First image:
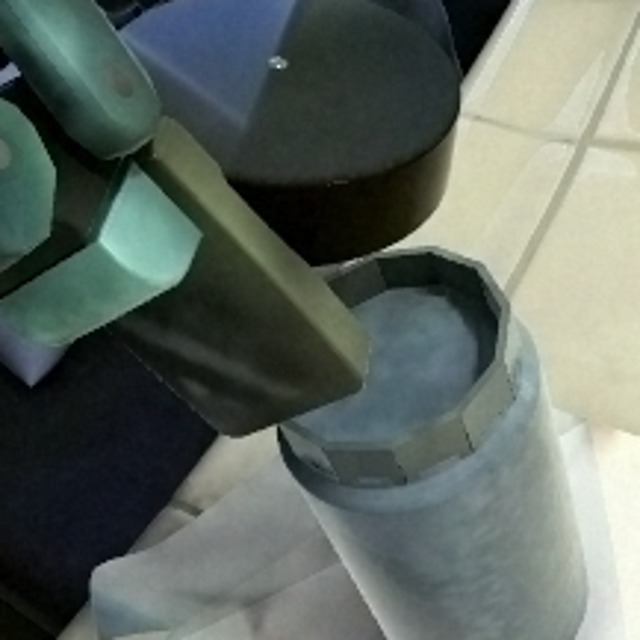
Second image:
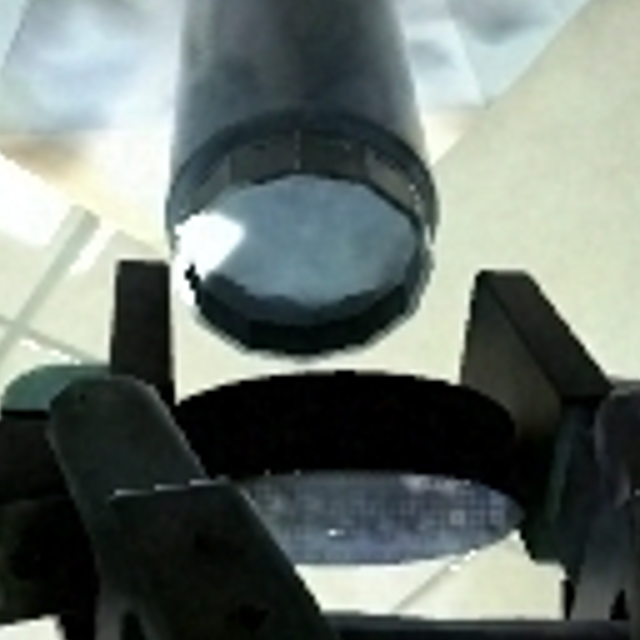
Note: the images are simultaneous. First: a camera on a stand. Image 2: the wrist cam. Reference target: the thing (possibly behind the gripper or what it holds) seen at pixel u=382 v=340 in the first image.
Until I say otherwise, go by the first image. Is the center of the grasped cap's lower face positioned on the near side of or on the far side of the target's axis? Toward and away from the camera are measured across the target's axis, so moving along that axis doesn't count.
Far side

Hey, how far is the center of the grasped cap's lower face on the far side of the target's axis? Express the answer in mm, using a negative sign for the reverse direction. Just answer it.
2.8

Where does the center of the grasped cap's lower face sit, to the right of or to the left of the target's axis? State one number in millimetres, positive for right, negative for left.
-2.0

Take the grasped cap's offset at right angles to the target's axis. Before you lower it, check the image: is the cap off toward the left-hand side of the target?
Yes

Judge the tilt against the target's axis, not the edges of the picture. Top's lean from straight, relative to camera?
7° toward the camera.

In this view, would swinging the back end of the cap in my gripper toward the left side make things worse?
No
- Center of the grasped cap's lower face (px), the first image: [275, 149]
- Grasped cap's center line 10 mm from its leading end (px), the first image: [276, 81]
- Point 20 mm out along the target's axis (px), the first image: [337, 241]
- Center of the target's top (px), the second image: [302, 271]
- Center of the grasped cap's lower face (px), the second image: [330, 432]
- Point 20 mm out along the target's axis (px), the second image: [308, 364]
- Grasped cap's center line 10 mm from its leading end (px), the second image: [333, 511]
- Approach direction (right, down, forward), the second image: [0.08, -0.63, 0.77]
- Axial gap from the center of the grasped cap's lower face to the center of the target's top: 35.0 mm
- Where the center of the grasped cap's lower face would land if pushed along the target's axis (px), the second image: [317, 256]
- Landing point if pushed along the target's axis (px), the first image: [364, 334]
